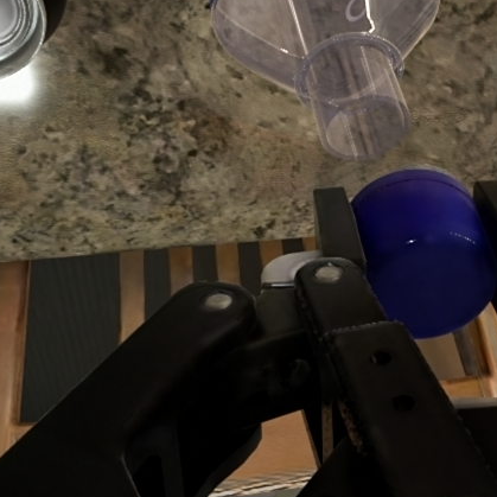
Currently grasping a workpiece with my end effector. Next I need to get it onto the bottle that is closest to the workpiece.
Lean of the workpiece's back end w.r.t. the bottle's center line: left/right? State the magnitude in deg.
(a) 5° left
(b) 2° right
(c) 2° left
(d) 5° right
c

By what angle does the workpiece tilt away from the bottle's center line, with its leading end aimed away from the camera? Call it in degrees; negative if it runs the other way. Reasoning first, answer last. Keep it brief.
If it were straight, the workpiece would be seen about 57° from end-on
It's seen about 40° from end-on
Its back end leans 57 - 40 = 17° towards the camera, so its leading end points away from the camera
Final answer: 17

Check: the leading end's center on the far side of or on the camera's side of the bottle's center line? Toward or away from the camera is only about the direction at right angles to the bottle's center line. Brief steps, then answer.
Leading end at [409, 224], bottle at [365, 129]
Gap along the axis ≈ 37.8 mm
Pushed straight on, it lands at [371, 109]
Its miss has a component of 17.0 px towards the camera
Scale that way ≈ 2.51 px/mm
Offset = 17.0 / 2.51 = 6.8 mm
Final answer: Camera's side
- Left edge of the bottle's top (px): [320, 143]
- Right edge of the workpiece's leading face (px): [474, 205]
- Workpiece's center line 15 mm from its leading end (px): [421, 269]
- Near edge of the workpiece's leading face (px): [393, 171]
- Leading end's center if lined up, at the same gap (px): [401, 243]
